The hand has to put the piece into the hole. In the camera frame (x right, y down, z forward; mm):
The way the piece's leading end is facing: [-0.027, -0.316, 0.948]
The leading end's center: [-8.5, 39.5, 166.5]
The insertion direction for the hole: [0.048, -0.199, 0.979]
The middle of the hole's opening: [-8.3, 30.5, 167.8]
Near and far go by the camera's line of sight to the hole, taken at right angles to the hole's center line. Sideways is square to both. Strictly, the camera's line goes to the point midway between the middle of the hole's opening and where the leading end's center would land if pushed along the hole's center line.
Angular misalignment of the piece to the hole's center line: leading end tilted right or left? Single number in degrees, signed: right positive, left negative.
-6
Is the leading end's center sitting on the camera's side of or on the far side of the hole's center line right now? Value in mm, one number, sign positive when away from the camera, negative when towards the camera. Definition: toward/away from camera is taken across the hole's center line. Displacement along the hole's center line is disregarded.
8.3
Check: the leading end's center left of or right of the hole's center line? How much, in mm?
Right, 1.9 mm
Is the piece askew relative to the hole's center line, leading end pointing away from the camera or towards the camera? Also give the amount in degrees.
Towards, 6 degrees
